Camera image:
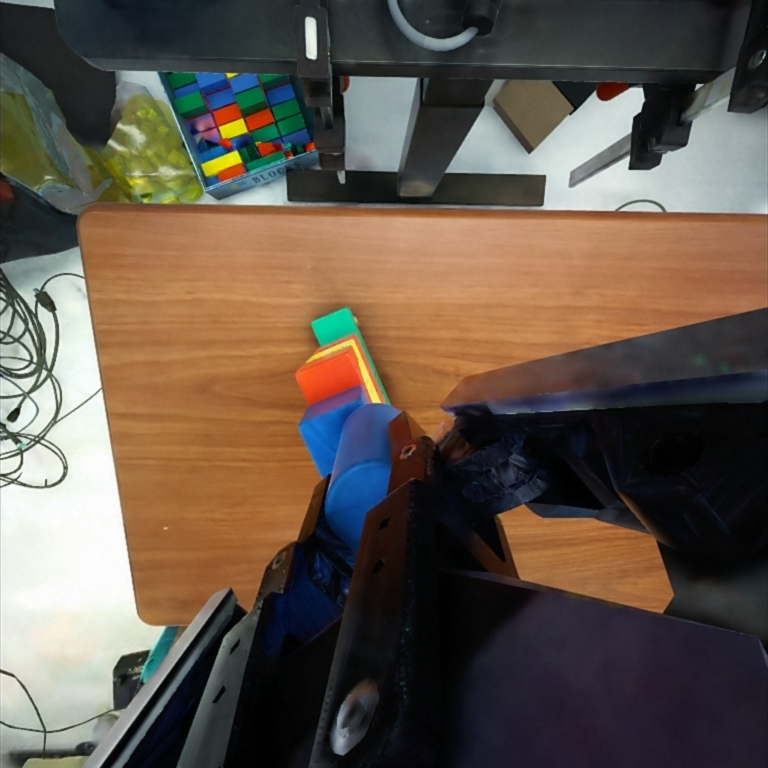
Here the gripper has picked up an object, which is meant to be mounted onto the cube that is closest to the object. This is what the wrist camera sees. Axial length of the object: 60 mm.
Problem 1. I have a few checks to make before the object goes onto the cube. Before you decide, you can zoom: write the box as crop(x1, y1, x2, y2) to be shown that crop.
crop(270, 290, 520, 540)
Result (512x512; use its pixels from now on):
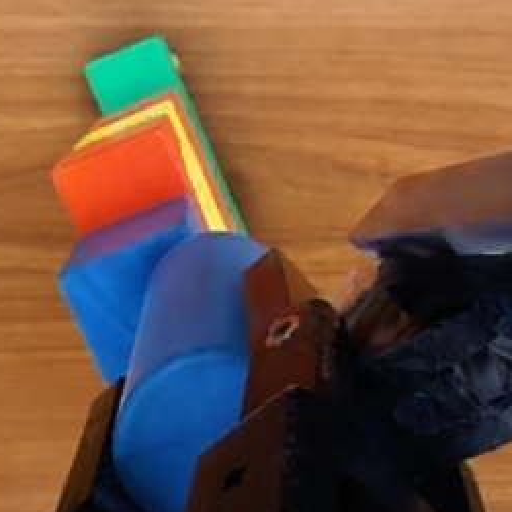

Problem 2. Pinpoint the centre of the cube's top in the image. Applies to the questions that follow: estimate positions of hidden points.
(147, 313)

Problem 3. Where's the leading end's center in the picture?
(218, 300)

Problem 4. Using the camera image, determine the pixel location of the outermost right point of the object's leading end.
(290, 305)

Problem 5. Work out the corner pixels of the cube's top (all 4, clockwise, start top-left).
(51, 278), (185, 223), (240, 347), (111, 399)

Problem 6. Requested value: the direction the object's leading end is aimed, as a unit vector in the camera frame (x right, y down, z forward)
[-0.02, -0.21, 0.98]

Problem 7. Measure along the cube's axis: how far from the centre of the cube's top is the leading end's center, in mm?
0.7 mm

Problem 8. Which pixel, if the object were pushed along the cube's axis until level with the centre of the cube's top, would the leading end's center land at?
(218, 299)

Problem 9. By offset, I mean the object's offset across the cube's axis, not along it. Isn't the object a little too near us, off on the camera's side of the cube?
Yes

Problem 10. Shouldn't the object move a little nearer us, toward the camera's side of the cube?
No

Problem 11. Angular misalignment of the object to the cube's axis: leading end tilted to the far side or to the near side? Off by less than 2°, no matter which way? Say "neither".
neither
